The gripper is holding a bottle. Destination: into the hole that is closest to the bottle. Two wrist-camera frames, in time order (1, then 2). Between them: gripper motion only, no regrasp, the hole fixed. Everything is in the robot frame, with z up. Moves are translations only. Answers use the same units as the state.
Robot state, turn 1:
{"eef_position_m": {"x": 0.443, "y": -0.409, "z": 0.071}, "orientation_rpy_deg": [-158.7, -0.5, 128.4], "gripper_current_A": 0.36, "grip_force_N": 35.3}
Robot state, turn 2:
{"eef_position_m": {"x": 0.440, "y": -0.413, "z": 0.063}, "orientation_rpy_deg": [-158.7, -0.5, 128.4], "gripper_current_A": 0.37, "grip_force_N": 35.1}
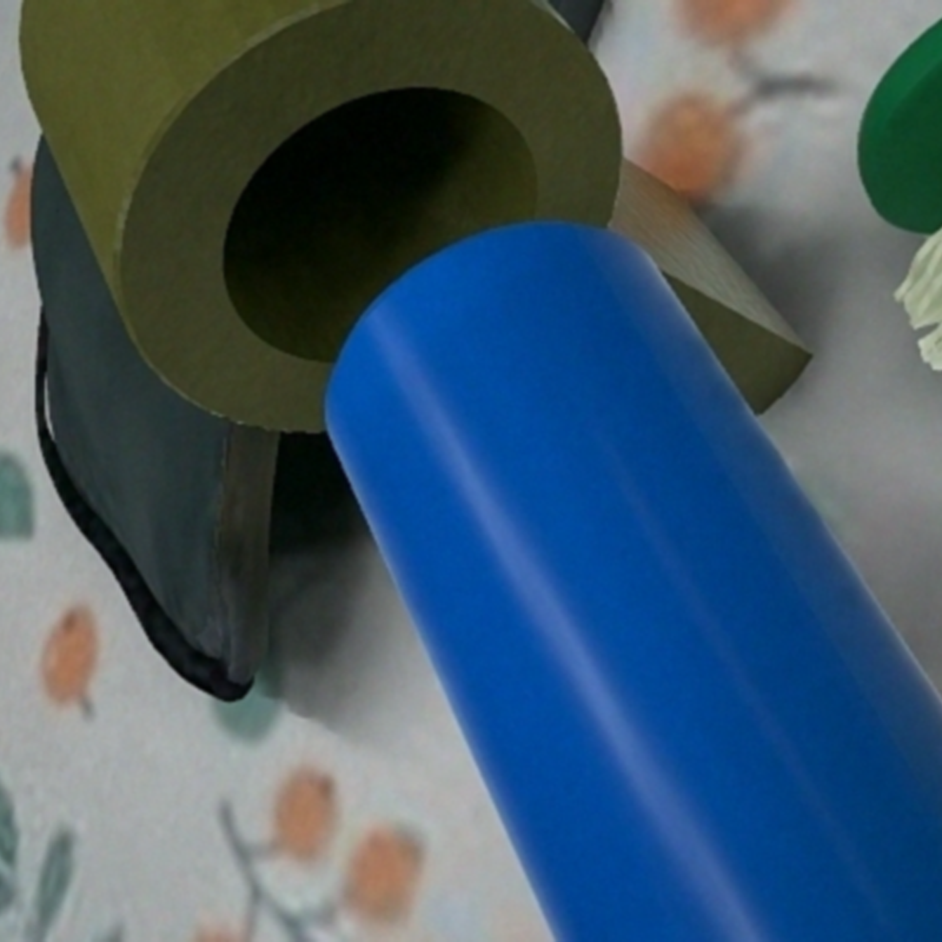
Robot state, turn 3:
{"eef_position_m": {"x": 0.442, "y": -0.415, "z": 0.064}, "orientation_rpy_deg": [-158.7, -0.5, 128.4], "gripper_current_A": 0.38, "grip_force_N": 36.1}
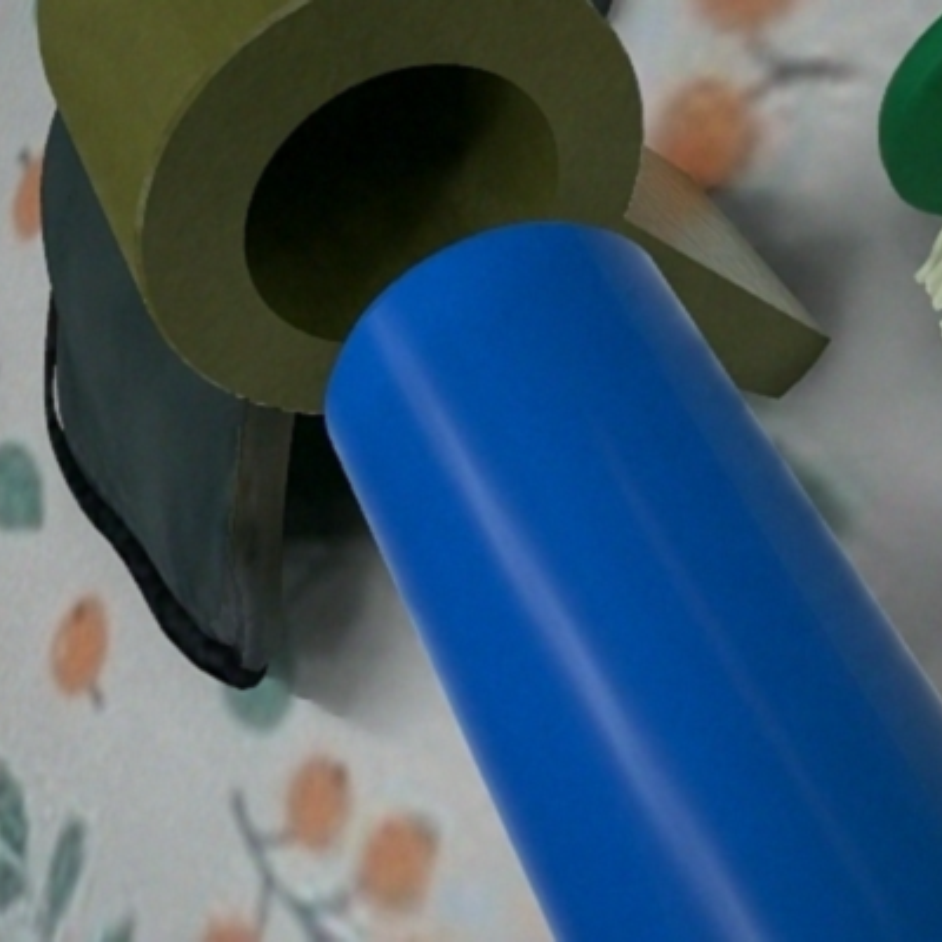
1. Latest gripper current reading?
0.38 A
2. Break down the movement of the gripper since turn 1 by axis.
{"x": -0.001, "y": -0.006, "z": -0.007}
